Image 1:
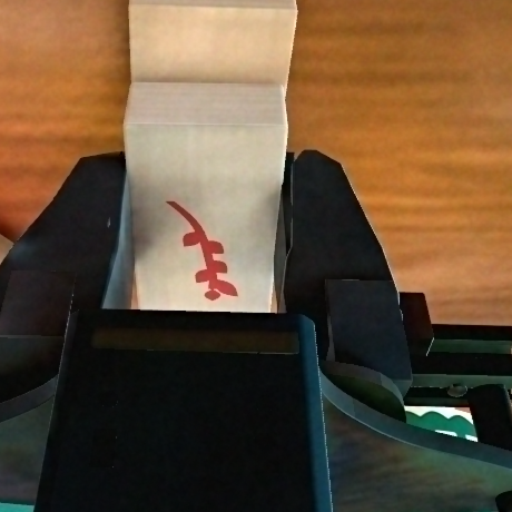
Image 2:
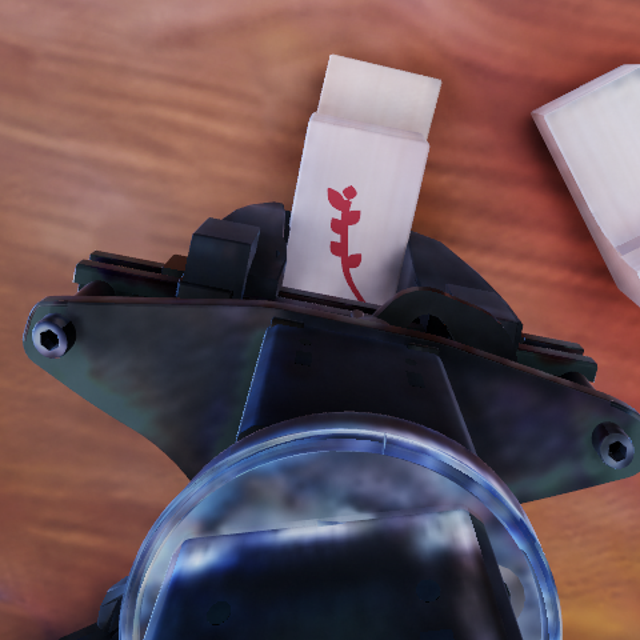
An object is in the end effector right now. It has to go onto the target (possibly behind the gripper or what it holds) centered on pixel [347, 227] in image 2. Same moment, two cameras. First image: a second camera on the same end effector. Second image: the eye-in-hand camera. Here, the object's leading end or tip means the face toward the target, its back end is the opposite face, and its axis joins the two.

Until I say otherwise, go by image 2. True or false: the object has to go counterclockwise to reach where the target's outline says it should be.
False.
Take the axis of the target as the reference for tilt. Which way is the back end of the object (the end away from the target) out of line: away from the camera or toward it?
Away from the camera
